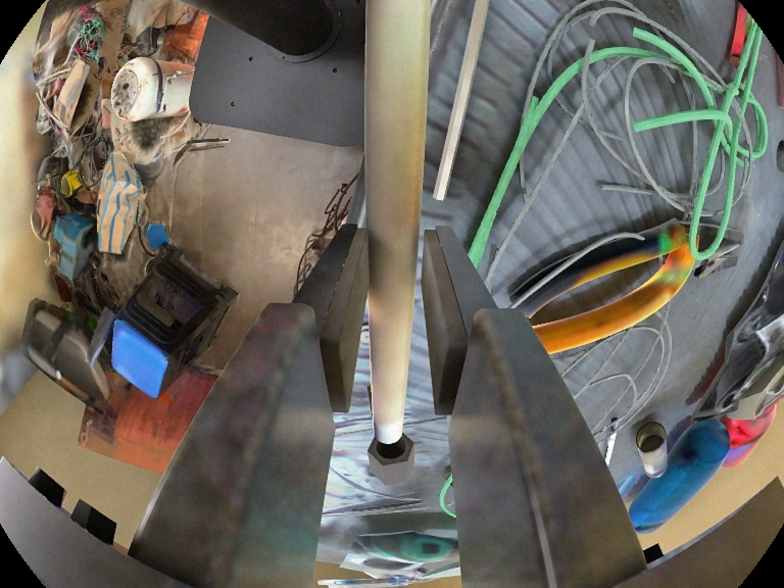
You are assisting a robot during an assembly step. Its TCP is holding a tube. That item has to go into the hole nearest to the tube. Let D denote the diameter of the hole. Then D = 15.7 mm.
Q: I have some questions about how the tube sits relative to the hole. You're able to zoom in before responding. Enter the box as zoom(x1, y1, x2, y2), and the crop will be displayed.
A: zoom(320, 350, 450, 480)
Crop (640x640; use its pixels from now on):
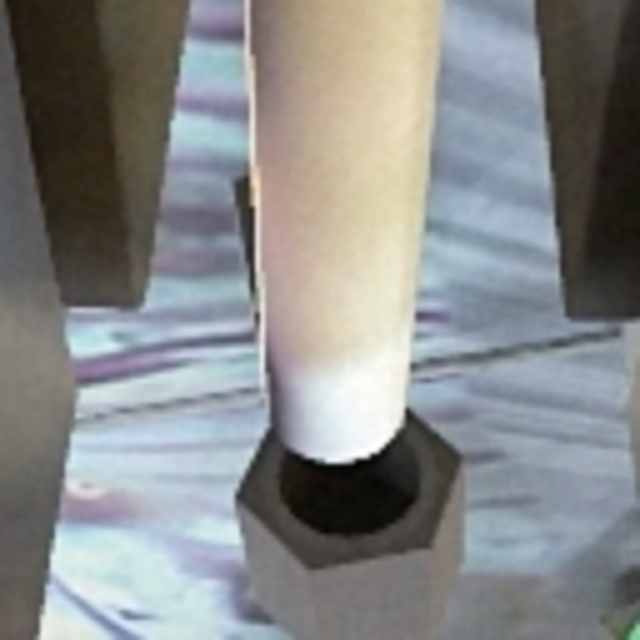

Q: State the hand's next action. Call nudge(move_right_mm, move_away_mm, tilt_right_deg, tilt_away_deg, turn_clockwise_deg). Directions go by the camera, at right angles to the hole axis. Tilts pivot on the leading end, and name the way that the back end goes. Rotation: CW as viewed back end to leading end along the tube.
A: nudge(0.8, -2.3, -3, 6, 0)

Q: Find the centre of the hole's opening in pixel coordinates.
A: (349, 476)

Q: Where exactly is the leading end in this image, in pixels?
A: (335, 403)

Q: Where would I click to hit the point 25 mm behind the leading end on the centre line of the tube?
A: (338, 276)

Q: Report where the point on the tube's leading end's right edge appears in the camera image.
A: (405, 399)

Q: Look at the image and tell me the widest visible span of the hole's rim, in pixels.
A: 143

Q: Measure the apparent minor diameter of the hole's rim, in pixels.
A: 117

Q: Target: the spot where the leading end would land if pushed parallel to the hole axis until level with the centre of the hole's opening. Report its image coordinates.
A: (340, 460)
